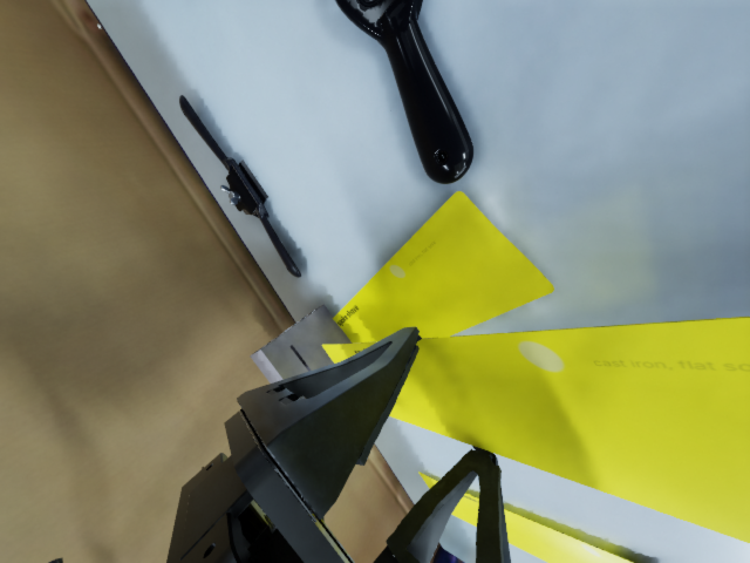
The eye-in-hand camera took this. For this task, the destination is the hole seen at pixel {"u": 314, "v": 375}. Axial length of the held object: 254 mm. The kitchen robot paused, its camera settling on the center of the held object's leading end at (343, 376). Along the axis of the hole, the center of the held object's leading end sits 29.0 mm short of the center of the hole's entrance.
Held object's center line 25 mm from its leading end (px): (356, 378)
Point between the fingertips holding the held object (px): (449, 394)
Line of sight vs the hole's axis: 23°
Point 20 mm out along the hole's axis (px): (322, 374)
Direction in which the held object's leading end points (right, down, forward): [-0.55, 0.24, 0.80]
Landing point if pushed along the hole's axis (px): (329, 377)
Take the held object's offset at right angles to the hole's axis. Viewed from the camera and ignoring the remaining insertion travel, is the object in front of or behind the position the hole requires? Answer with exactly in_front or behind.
behind
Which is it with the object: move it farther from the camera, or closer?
Move it closer to the camera, 16.7 mm.
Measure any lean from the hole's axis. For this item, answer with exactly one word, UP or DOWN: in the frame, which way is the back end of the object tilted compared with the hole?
DOWN
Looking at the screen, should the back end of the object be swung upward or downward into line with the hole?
upward
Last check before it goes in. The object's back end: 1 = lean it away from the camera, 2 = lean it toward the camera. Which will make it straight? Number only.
1
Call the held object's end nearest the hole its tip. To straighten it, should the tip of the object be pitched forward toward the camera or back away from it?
The tip should be pitched forward toward the camera.
